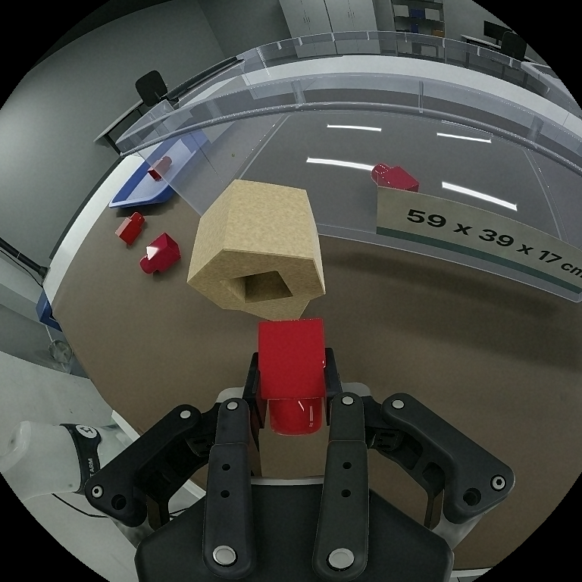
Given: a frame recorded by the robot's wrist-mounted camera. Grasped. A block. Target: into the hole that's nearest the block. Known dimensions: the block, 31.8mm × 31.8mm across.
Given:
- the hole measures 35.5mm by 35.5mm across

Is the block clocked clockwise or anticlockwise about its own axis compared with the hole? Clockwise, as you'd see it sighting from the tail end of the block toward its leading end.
clockwise
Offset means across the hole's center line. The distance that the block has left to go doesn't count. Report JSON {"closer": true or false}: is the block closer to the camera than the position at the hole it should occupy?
{"closer": true}
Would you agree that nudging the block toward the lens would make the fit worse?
Yes
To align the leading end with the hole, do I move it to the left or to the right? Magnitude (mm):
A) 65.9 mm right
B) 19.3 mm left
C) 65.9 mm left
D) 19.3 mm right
B
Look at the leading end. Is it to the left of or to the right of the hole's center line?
right
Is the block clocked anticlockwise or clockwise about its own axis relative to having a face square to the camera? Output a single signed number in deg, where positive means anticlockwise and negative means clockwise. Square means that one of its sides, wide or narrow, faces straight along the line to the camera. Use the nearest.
4
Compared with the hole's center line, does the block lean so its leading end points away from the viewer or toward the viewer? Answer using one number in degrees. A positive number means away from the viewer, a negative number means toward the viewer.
-1
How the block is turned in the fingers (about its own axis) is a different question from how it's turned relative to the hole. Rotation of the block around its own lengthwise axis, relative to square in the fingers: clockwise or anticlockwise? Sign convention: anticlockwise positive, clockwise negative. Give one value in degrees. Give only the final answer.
0
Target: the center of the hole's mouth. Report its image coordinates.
[258, 289]
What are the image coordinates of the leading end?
[292, 328]
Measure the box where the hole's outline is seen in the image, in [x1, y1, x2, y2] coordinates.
[218, 270, 293, 303]
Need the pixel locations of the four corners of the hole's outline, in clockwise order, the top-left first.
[218, 281], [277, 270], [293, 296], [244, 303]
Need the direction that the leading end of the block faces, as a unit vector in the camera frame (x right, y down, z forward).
[-0.04, -0.91, 0.41]
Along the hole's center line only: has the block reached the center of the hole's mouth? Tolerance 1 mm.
no
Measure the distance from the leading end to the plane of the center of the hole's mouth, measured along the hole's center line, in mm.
26.7
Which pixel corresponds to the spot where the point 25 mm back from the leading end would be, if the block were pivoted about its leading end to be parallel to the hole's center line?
[294, 373]
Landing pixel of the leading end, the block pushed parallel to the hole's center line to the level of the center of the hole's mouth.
[290, 285]
